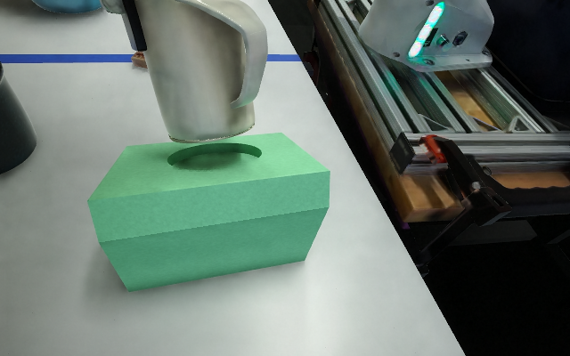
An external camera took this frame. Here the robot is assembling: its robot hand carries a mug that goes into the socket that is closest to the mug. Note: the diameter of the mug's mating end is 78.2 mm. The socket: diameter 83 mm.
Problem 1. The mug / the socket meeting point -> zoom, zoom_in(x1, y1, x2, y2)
zoom_in(50, 0, 320, 270)
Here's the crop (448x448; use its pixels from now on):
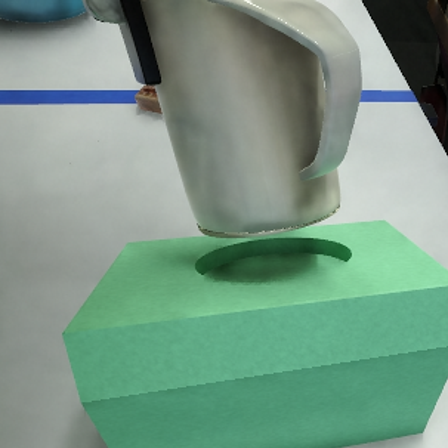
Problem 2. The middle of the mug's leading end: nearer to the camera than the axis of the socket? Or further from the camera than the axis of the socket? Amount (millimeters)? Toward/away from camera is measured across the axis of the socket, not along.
Hard to tell from this view: probably between 3.0 mm nearer and 9.0 mm further. I'd look again from closer, or from another side.
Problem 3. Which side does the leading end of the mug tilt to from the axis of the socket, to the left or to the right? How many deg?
Right, 6°
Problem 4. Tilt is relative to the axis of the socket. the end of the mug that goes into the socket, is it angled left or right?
right
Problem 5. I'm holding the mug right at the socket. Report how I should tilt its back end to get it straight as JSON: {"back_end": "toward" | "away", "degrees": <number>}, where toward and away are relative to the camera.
{"back_end": "away", "degrees": 2}
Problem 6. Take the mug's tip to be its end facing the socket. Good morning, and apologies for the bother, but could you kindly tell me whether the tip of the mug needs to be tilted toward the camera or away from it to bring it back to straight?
Toward
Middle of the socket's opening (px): [275, 256]
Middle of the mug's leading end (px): [271, 215]
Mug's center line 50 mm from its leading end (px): [250, 119]
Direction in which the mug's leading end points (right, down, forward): [0.11, 0.90, 0.42]
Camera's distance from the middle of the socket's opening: 29.3 cm
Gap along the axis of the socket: 21.3 mm
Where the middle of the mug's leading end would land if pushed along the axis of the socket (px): [275, 253]
